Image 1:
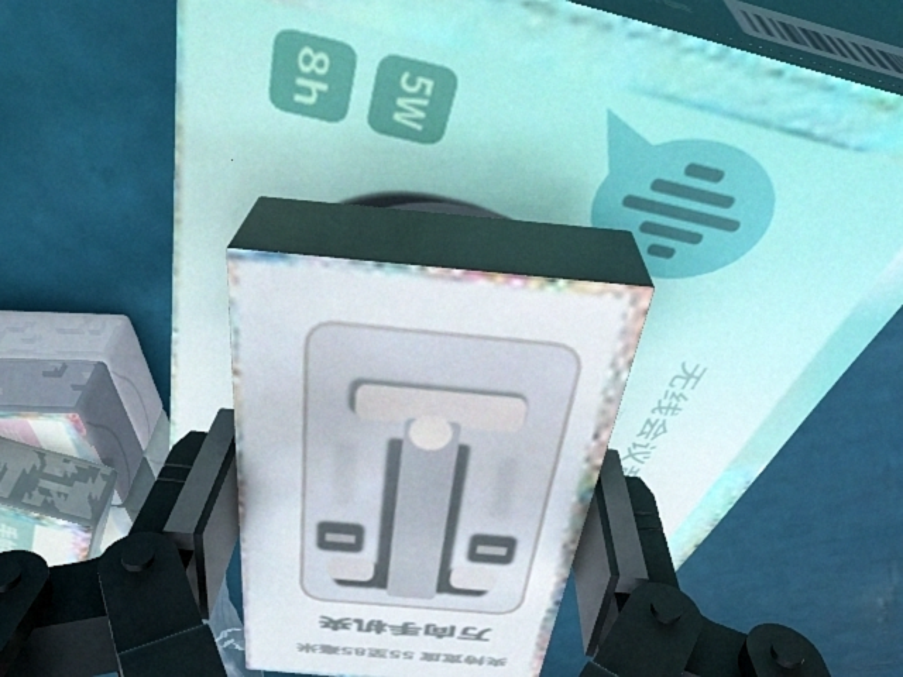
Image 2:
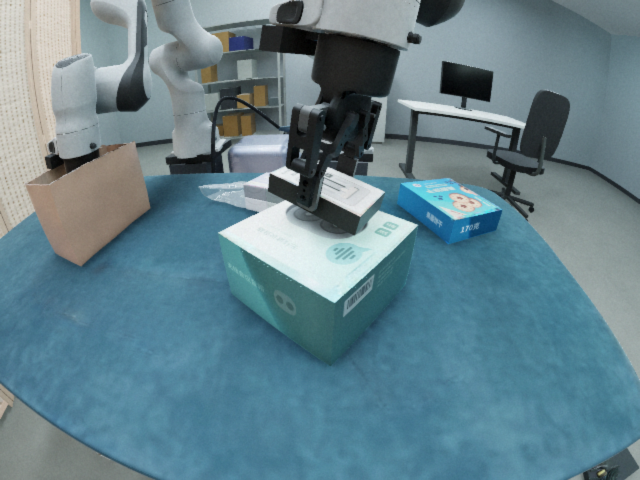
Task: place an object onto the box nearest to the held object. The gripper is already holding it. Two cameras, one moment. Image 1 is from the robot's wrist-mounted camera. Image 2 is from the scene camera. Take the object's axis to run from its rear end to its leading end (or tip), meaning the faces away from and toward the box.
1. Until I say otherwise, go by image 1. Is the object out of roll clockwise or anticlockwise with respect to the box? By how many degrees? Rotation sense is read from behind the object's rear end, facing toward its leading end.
anticlockwise, 8 degrees
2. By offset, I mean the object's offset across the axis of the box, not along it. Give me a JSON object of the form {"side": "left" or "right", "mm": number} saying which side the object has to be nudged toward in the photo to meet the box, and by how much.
{"side": "right", "mm": 20}
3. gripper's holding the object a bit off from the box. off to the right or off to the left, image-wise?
to the left
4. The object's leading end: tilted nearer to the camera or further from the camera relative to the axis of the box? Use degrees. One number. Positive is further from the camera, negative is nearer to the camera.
+11
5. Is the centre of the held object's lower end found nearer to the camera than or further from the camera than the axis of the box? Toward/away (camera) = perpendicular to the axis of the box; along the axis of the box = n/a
further
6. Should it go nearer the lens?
Yes
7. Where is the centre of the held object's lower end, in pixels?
(420, 439)
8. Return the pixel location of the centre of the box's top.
(510, 351)
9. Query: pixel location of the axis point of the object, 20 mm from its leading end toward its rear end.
(414, 502)
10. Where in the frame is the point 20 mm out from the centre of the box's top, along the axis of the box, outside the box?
(512, 413)
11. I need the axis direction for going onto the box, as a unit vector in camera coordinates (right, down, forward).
[0.03, -0.68, 0.73]
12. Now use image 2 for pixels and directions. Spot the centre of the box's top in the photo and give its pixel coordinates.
(320, 227)
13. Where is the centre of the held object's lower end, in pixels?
(324, 200)
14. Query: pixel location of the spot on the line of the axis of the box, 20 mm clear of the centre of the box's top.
(320, 211)
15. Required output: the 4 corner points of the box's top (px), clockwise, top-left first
(216, 232), (312, 187), (419, 224), (335, 304)
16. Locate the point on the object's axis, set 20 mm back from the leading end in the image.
(328, 184)
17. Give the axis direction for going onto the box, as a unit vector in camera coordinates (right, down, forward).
[0.00, 0.84, 0.54]
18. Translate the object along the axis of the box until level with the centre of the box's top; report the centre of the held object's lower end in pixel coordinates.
(324, 218)
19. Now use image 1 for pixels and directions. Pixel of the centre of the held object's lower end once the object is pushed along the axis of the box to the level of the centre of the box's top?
(426, 365)
